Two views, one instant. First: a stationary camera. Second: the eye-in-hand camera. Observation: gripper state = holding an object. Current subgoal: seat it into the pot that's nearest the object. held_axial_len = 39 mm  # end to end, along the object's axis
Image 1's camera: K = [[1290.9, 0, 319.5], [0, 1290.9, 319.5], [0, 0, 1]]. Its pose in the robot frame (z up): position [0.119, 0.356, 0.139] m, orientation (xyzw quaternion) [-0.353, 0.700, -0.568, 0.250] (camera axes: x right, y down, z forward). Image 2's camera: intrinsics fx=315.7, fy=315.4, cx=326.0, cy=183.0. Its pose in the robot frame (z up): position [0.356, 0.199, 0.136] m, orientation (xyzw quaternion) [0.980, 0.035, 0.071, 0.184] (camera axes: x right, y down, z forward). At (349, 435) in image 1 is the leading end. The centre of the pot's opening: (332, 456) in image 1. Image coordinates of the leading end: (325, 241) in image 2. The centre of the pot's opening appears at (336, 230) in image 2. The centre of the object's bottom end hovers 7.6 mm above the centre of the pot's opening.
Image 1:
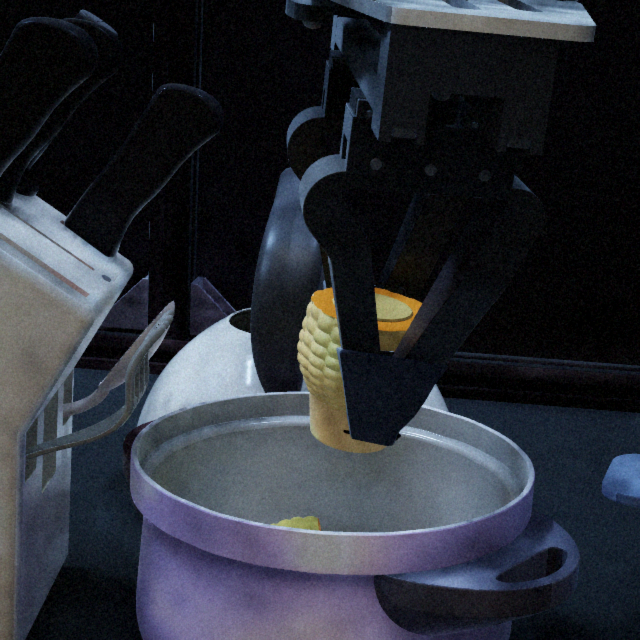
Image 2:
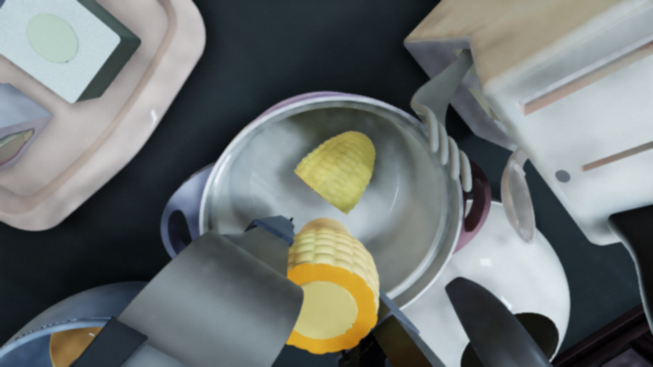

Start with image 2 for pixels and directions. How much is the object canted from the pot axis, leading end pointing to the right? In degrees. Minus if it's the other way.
8.9
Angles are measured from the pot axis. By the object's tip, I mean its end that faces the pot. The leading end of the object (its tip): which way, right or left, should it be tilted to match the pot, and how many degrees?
Left, 8.9°
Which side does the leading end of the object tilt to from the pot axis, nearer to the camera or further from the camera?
Further
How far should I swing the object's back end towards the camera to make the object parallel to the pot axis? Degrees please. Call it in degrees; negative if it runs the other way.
-2.3
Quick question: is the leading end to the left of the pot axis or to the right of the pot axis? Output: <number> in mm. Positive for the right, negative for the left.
-5.7
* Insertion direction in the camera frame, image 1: [-0.05, 0.97, 0.23]
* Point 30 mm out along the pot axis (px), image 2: (350, 275)
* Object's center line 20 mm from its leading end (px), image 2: (323, 272)
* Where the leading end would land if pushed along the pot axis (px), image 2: (323, 232)
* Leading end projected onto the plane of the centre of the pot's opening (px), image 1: (348, 461)
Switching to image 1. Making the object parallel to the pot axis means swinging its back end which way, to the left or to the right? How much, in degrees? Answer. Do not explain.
6.5 deg left
